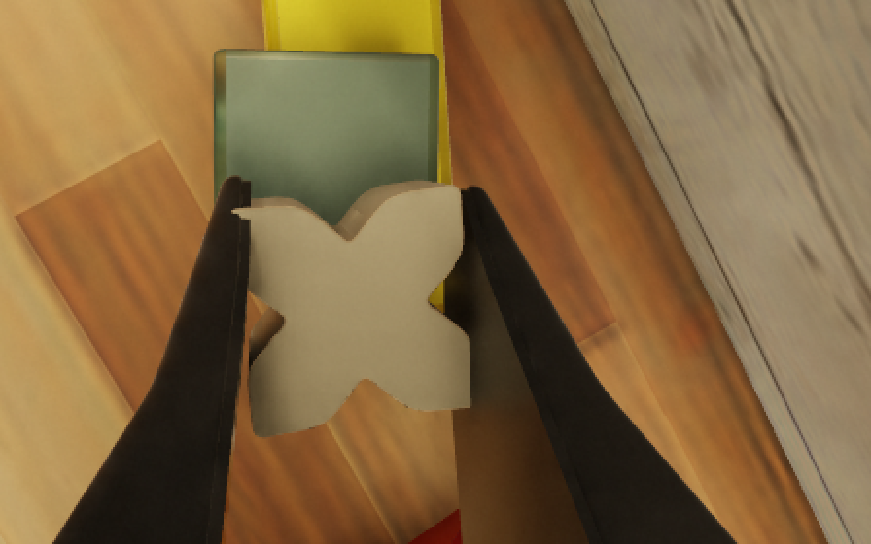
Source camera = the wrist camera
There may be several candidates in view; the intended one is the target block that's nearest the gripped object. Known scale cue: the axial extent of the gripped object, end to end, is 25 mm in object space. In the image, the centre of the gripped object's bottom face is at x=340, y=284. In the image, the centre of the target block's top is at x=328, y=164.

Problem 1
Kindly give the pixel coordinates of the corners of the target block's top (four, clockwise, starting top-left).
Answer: x=212, y=47, x=442, y=53, x=438, y=275, x=214, y=277
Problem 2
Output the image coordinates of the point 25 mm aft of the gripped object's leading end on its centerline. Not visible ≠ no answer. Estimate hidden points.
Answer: x=357, y=310
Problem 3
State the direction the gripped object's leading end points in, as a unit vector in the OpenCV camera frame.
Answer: [-0.17, -0.07, 0.98]
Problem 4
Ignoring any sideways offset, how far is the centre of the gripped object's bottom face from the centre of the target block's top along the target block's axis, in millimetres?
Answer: Unclear from nearly end-on: roughly 0 to 11 mm. A look from the side would help.
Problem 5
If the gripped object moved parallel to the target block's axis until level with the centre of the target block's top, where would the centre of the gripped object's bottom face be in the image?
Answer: x=338, y=278
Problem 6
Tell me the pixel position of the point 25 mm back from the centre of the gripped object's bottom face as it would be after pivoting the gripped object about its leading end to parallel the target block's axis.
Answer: x=358, y=322
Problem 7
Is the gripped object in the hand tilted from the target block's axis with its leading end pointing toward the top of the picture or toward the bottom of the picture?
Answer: down
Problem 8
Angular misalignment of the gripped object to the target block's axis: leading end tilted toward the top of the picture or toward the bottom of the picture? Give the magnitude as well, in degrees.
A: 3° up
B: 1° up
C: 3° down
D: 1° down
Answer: C
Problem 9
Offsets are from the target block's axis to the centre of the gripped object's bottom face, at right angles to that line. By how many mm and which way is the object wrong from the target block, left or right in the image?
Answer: 1.0 mm right
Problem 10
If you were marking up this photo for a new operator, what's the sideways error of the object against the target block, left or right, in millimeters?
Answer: Right, 1.0 mm
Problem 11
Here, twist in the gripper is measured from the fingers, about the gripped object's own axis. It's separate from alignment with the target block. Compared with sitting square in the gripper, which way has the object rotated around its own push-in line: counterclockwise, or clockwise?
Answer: It has rotated counterclockwise, by 9 degrees.
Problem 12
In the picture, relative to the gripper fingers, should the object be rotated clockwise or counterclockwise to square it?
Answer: It should be rotated clockwise.
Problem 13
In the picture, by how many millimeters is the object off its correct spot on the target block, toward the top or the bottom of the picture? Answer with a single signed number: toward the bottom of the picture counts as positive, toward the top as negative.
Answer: +15.3 mm
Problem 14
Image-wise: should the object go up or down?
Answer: Up
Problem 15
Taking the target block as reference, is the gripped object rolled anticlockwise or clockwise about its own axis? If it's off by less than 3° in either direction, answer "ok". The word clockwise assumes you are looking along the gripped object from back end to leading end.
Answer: anticlockwise
